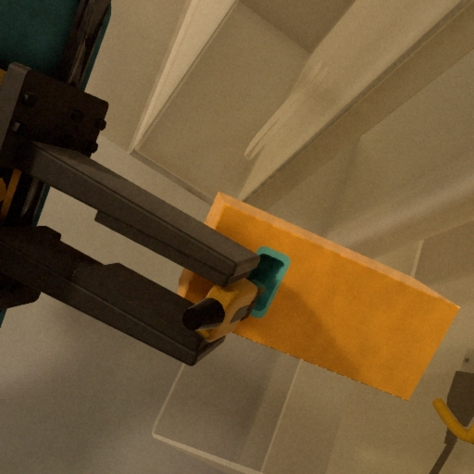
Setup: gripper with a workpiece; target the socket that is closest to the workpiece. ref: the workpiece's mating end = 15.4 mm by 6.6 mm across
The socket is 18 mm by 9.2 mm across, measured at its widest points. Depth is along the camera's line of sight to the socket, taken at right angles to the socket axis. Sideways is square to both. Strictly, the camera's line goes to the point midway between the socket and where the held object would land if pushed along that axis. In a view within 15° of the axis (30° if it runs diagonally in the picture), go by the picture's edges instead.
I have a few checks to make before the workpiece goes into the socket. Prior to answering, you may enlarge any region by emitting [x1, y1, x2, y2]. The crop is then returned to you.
[190, 240, 410, 460]
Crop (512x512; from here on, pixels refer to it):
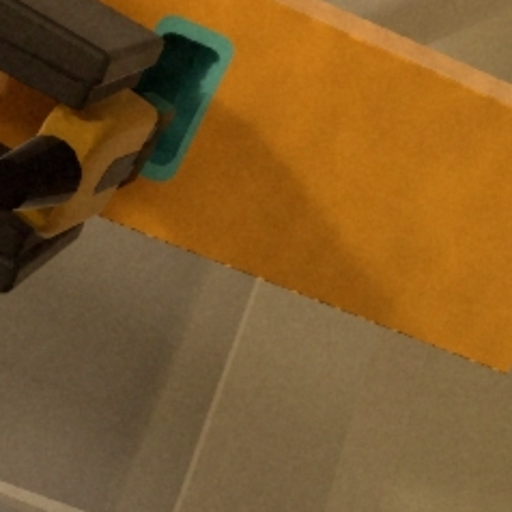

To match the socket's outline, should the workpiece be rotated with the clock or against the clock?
against

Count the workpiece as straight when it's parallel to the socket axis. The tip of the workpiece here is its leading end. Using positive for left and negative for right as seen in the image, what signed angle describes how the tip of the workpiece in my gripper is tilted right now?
-21°

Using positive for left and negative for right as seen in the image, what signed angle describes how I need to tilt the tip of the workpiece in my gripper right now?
21°

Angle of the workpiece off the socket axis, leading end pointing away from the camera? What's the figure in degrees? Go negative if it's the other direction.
+23

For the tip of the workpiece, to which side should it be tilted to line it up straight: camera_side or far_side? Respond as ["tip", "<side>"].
["tip", "camera_side"]

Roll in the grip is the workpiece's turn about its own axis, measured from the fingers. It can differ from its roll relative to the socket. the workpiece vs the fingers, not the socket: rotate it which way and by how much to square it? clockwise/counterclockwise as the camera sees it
counterclockwise, 7°

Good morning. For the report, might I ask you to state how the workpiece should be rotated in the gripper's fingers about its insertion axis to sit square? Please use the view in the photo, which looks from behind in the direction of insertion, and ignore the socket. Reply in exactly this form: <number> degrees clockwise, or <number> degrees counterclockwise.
7 degrees counterclockwise

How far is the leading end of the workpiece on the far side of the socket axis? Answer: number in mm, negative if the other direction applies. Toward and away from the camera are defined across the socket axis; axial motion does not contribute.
+2.3

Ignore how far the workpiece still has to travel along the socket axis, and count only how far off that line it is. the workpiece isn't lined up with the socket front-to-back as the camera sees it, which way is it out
back, away from the camera

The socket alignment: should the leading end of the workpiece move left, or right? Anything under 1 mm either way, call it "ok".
Right

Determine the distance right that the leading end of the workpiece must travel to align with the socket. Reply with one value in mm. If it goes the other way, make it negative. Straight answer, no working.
+4.9
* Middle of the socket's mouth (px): (166, 99)
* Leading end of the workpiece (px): (142, 137)
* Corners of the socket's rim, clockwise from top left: (163, 27), (225, 53), (168, 169), (108, 145)
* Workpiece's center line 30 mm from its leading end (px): (45, 171)
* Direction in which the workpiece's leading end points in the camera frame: [0.38, 0.00, 0.93]
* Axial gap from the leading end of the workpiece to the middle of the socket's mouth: 3.1 mm
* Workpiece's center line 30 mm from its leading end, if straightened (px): (179, 234)
